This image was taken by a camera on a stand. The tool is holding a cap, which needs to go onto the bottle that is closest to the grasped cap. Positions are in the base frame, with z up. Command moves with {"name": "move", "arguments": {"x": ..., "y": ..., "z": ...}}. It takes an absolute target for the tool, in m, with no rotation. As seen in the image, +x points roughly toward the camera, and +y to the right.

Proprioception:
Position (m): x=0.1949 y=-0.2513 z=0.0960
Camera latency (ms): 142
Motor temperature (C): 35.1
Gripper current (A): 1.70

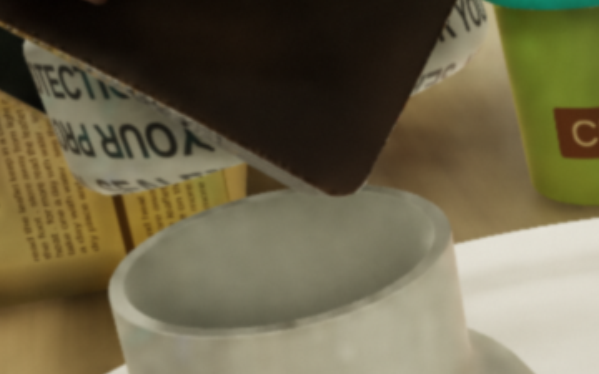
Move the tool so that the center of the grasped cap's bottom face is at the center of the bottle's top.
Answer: {"name": "move", "arguments": {"x": 0.1970, "y": -0.2546, "z": 0.0842}}
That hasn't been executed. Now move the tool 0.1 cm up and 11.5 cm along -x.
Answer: {"name": "move", "arguments": {"x": 0.0799, "y": -0.2513, "z": 0.0970}}
